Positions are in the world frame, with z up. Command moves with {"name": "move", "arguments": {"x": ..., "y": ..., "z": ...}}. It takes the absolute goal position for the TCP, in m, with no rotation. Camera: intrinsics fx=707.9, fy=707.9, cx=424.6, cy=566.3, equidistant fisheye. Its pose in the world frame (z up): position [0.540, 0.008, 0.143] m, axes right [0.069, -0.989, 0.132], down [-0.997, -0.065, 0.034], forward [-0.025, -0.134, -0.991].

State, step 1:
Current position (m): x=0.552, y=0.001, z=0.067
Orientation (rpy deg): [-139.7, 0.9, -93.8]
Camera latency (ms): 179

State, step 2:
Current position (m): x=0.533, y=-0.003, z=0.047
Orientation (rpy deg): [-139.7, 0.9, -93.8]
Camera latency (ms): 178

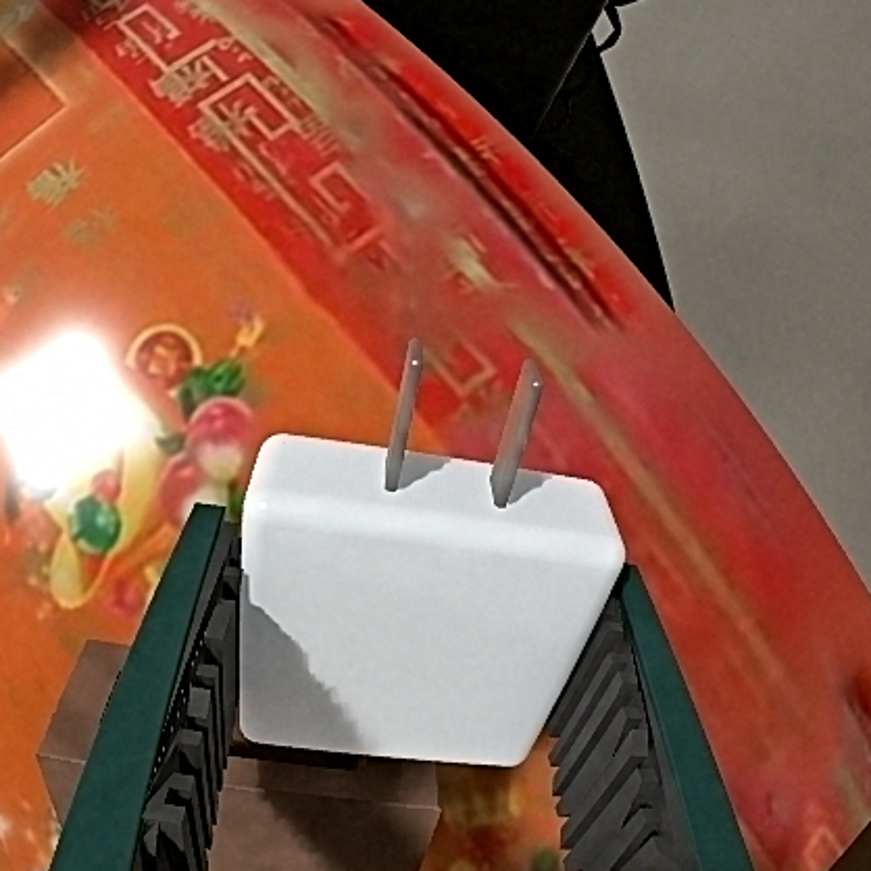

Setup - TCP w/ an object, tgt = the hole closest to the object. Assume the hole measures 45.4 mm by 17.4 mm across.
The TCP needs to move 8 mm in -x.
{"name": "move", "arguments": {"x": 0.525, "y": -0.003, "z": 0.047}}

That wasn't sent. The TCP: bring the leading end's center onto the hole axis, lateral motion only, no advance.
{"name": "move", "arguments": {"x": 0.537, "y": 0.021, "z": 0.043}}

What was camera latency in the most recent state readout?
178 ms
